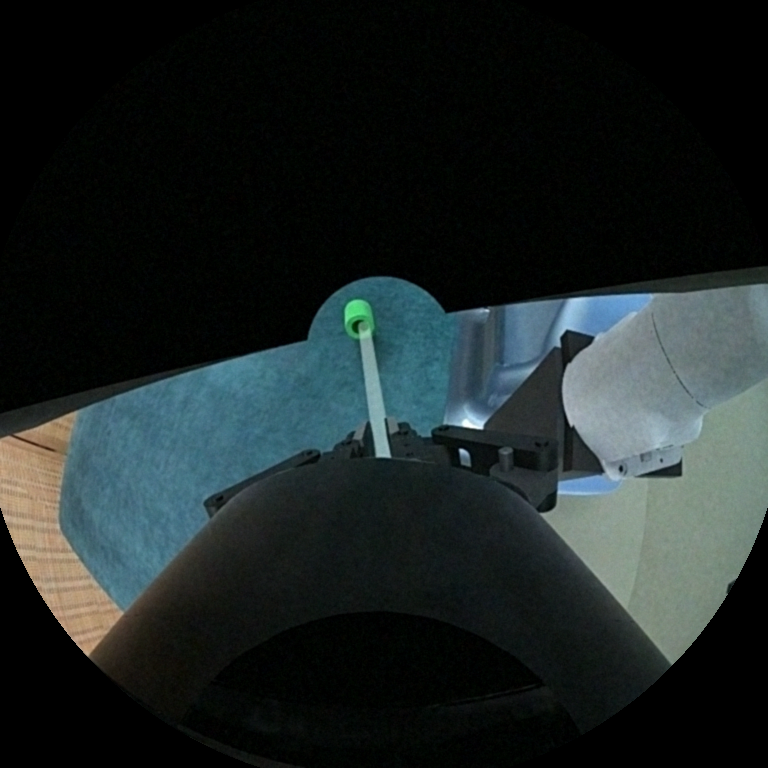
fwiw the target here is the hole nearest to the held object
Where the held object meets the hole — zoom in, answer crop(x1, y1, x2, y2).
crop(300, 290, 400, 390)
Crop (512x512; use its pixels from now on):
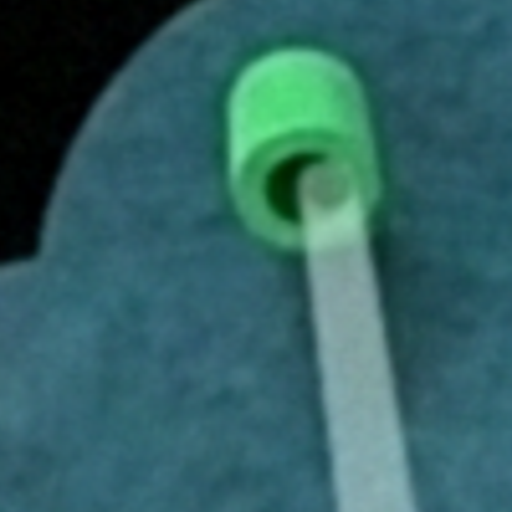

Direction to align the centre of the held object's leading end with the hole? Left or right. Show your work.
Leading end at (328, 184), hole at (306, 188)
Gap along the axis ≈ 1.5 mm
Pushed straight in, it lands at (327, 180)
Its miss has a component of 21.5 px right
Scale that way ≈ 5.32 px/mm
Offset = 21.5 / 5.32 = 4.0 mm
=> Left

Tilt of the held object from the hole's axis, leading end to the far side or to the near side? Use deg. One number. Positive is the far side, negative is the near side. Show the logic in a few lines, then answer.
If it were straight, the held object would be seen about 33° from end-on
It's seen about 34° from end-on
Its tail end leans 34 - 33 = 1° to the far side, so its leading end points to the near side
=> -1
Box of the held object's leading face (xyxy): [298, 159, 357, 208]
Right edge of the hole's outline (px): (350, 182)
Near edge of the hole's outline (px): (301, 152)
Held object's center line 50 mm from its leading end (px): (353, 356)
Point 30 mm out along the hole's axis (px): (319, 283)
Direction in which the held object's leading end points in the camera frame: [-0.14, -0.71, 0.69]
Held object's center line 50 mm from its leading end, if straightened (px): (353, 354)
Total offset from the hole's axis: 4.2 mm
